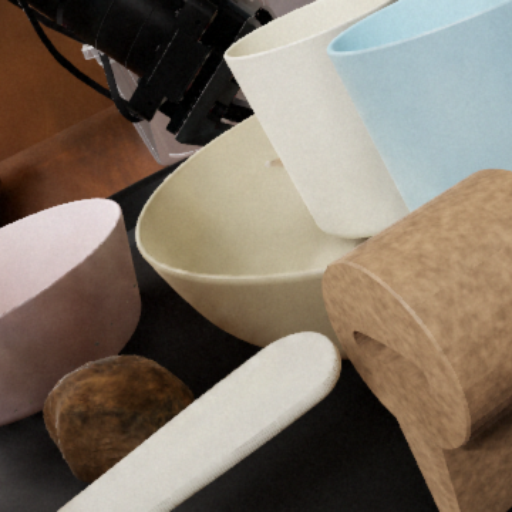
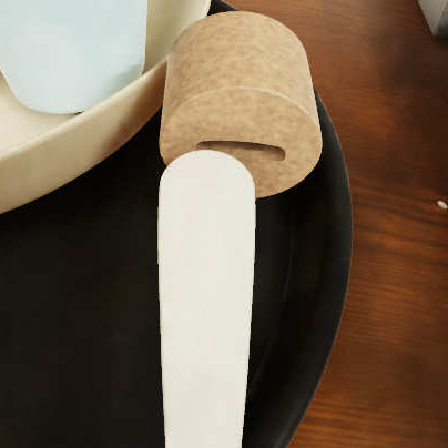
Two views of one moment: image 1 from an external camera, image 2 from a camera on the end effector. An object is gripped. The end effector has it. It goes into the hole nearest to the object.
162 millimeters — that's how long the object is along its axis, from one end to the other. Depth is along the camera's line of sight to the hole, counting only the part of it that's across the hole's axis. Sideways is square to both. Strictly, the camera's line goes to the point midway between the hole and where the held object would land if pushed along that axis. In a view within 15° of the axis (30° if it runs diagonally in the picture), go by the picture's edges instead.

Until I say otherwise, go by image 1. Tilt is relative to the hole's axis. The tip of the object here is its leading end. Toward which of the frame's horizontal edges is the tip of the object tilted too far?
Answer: Toward the top edge
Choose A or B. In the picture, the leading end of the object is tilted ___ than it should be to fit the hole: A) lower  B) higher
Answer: B
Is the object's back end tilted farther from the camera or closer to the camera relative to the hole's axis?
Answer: farther
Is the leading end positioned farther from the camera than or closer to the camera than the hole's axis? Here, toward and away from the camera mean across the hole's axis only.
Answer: farther
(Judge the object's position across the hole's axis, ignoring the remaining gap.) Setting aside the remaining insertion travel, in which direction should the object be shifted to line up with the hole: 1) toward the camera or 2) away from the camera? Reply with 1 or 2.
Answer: 1
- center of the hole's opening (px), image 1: (387, 356)
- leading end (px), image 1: (329, 339)
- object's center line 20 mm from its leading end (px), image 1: (250, 403)
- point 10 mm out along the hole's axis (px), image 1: (346, 384)
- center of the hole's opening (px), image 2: (240, 149)
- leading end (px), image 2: (207, 152)
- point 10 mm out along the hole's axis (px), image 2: (241, 177)
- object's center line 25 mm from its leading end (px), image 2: (206, 238)
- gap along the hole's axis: 6.5 mm
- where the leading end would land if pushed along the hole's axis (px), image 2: (208, 134)
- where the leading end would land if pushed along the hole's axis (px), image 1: (354, 322)
